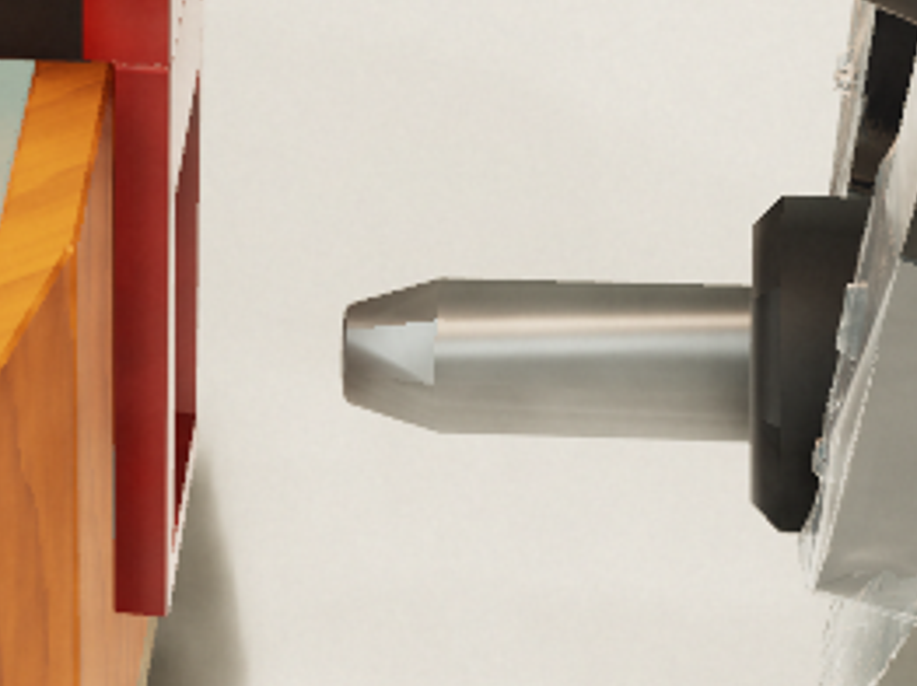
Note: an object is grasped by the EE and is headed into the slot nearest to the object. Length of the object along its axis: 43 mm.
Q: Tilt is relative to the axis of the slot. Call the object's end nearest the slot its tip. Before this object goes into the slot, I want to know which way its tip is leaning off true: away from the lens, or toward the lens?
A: Away from the lens

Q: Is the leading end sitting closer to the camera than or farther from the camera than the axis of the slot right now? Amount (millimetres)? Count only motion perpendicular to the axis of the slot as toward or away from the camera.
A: Unclear from this view: probably between 9.0 mm closer and 2.0 mm farther. I'd look again from closer, or from another side.

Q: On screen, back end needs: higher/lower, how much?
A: Lower, 3.4°

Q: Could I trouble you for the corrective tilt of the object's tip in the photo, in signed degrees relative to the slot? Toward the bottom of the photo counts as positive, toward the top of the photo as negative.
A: -3.4°
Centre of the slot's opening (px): (184, 308)
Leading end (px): (344, 354)
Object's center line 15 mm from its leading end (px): (634, 361)
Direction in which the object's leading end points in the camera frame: [-0.99, -0.01, 0.17]
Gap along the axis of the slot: 9.1 mm
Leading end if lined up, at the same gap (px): (353, 322)
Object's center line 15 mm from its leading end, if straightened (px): (633, 379)
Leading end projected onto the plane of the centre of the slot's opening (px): (171, 339)
